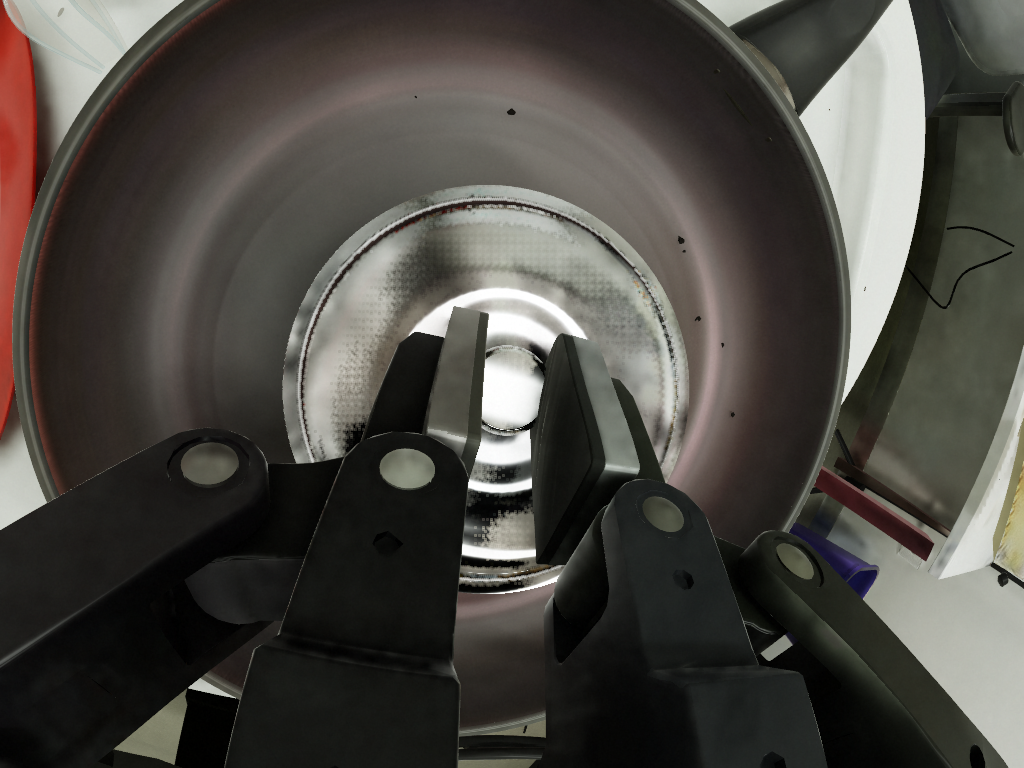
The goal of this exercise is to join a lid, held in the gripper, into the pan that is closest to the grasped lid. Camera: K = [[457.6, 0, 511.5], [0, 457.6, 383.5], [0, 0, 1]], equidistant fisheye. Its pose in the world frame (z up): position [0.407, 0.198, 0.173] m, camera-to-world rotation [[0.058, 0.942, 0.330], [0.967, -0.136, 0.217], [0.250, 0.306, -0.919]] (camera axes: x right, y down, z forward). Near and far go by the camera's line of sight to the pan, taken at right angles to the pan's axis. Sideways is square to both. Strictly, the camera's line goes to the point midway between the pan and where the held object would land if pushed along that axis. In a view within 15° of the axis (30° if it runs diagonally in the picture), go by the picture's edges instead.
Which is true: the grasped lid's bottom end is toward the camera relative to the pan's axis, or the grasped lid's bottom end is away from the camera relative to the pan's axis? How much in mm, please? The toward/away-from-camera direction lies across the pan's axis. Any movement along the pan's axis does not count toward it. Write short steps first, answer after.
Leading end at (496, 389), pan at (490, 455)
Gap along the axis ≈ 17.1 mm
Pushed straight in, it lands at (481, 368)
Its miss has a component of 80.3 px toward the camera
Scale that way ≈ 3.4 px/mm
Offset = 80.3 / 3.4 = 23.6 mm
Final answer: Toward, 23.6 mm

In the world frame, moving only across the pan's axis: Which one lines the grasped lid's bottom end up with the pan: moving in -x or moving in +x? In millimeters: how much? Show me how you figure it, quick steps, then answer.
Move right ≈ -9.1 mm, along [-0.37, 0.93, 0.00]
Move away from the camera ≈ 23.6 mm, along [0.93, 0.37, 0.00]
x: -9.1 × -0.37 + 23.6 × 0.93 = 25.3 mm
Final answer: +x, 25.3 mm

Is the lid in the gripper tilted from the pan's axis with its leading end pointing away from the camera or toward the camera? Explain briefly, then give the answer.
Leading end at (496, 389)
10 mm back along its center line: (502, 390)
If it were straight, that would be at (506, 405)
The difference has a component of 14.4 px toward the camera
At about 4.51 px/mm, that's 14.4 / 4.51 = 3.2 mm
Its tail end leans asin(3.2 / 10) = 19° that way, so its leading end points away from the camera
Final answer: Away

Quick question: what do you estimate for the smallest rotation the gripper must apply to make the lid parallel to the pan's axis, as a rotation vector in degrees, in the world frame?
[-3, 19, 0]

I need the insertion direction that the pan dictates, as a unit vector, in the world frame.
[0.00, 0.00, -1.00]

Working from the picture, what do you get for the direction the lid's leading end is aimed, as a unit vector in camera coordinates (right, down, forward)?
[-0.16, 0.01, 0.99]

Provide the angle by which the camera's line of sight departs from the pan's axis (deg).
29°

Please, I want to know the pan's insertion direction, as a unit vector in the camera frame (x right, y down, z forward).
[-0.25, -0.31, 0.92]
